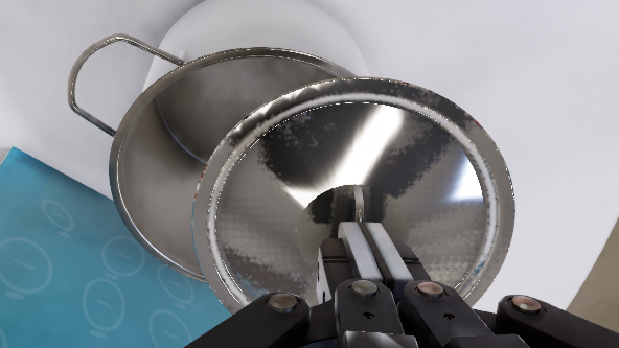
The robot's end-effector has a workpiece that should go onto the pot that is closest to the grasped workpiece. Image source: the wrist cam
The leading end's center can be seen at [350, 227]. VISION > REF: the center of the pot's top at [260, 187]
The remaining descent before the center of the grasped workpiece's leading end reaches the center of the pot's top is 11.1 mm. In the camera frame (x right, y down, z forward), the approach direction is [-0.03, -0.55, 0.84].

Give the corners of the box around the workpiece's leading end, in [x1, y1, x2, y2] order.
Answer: [213, 95, 490, 335]
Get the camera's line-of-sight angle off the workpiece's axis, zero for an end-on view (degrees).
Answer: 31°
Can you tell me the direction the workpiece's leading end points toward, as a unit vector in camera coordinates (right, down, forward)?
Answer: [0.02, -0.39, 0.92]
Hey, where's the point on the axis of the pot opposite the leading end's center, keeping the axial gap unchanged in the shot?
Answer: [260, 208]
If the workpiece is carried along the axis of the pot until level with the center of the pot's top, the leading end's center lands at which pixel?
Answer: [345, 205]
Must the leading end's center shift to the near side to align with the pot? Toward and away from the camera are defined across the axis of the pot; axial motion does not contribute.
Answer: yes
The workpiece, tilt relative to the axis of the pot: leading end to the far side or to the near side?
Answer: far side
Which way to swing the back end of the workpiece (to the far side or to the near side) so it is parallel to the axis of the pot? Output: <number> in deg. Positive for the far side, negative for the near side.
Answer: 10
